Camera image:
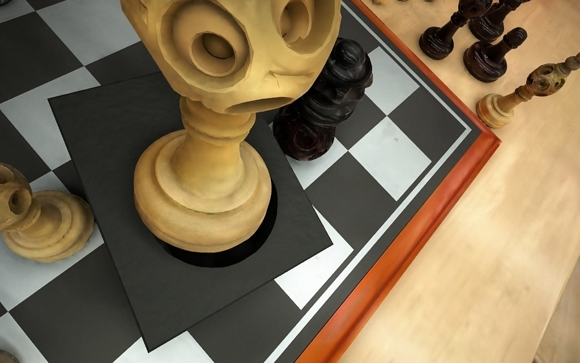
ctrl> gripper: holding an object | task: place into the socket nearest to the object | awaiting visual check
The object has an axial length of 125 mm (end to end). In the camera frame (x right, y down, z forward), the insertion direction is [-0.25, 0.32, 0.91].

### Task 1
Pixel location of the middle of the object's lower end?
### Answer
(206, 193)
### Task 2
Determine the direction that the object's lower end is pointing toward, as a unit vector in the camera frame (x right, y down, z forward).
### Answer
[-0.32, 0.56, 0.76]
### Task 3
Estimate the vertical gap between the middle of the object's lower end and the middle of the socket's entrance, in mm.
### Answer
8 mm
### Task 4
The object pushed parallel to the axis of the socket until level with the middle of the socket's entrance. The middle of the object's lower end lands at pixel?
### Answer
(206, 200)
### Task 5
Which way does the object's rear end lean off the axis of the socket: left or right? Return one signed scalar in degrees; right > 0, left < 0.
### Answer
6
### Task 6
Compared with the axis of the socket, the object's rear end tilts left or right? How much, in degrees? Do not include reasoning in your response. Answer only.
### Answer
Right, 6°
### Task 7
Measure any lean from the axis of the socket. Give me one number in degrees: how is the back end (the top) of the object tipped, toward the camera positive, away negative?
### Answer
-16°
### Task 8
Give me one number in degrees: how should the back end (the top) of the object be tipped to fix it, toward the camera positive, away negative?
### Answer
+16°
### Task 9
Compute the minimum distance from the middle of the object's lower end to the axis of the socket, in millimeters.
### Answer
3 mm
